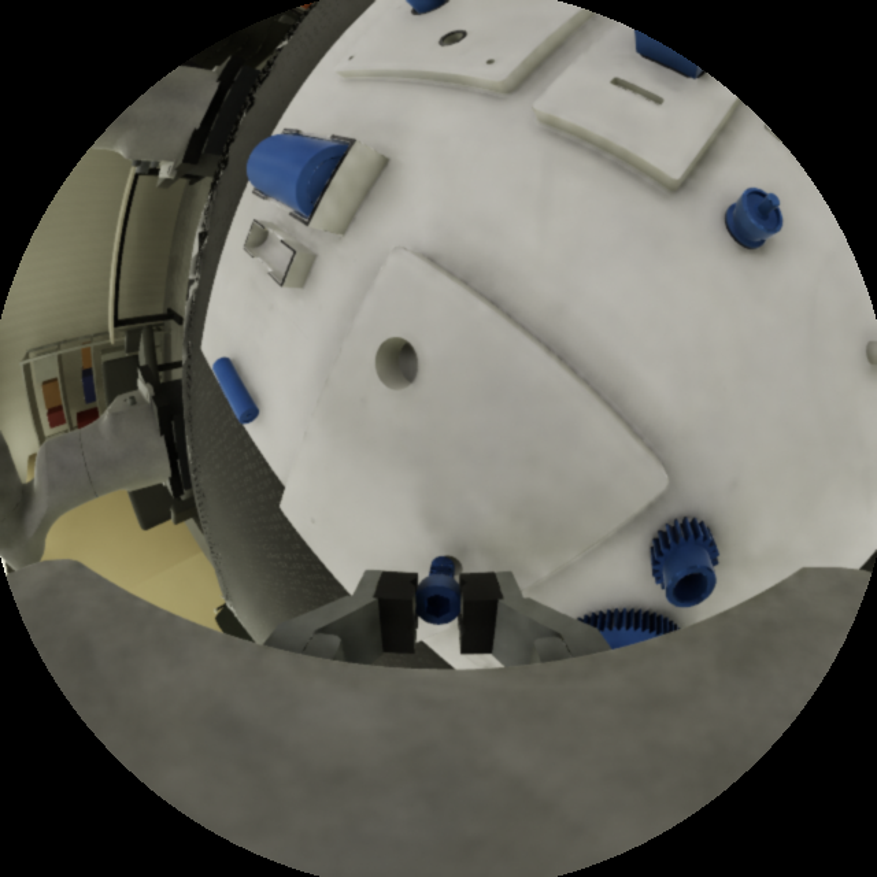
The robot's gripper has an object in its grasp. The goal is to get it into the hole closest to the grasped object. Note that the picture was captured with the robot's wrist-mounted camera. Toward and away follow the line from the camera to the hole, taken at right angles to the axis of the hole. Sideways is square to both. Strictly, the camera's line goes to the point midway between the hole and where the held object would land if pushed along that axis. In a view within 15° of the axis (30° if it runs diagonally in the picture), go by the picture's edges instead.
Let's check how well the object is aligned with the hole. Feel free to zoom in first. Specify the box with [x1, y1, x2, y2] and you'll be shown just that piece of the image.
[370, 490, 510, 630]
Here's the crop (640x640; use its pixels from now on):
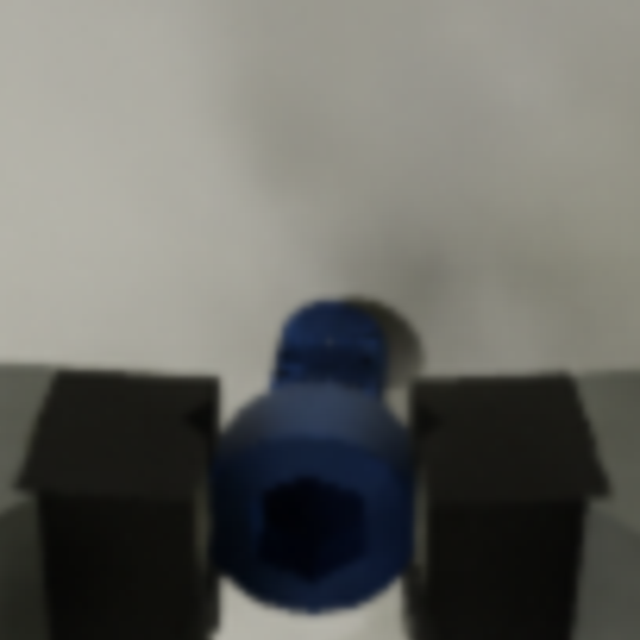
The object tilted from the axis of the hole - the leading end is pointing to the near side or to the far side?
Far side
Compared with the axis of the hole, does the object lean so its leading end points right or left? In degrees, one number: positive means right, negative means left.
-13
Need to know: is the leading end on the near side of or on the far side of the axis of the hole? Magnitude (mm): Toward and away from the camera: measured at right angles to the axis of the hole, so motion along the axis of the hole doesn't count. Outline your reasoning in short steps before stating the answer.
Leading end at (333, 346), hole at (371, 345)
Gap along the axis ≈ 5.4 mm
Pushed straight in, it lands at (366, 307)
Its miss has a component of 26.6 px to the near side
Scale that way ≈ 8.63 px/mm
Offset = 26.6 / 8.63 = 3.1 mm
=> Near side, 3.1 mm
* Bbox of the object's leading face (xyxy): [280, 297, 387, 393]
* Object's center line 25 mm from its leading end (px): (312, 504)
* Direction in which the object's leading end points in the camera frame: [0.06, 0.01, 1.00]
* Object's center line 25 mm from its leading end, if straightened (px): (145, 558)
